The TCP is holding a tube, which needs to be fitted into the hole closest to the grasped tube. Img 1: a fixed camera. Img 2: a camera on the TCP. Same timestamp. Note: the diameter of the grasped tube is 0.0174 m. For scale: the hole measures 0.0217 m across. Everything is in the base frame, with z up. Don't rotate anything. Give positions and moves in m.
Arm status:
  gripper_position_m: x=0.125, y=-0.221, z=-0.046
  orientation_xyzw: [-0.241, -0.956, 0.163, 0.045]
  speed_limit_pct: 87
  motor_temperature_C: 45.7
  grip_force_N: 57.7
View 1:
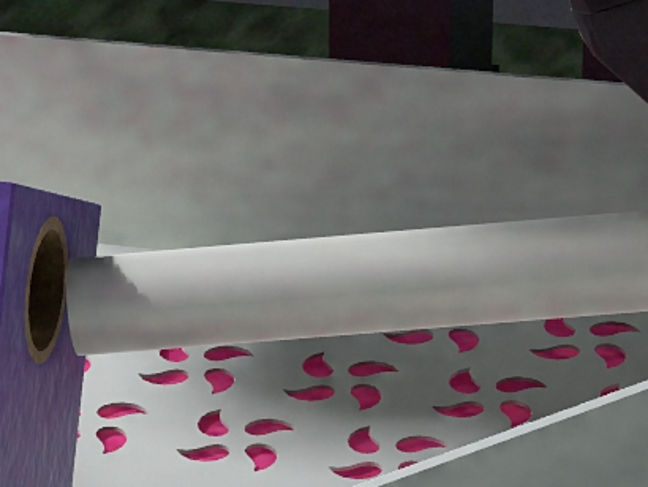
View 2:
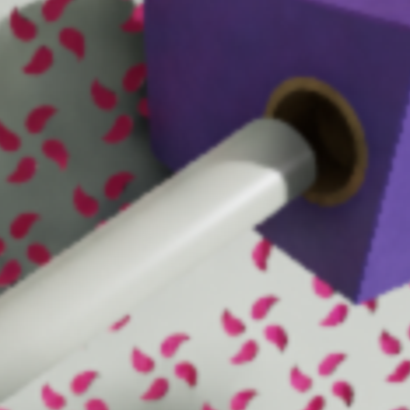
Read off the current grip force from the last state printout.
57.7 N

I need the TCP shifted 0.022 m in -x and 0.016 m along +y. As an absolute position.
x=0.103, y=-0.205, z=-0.046
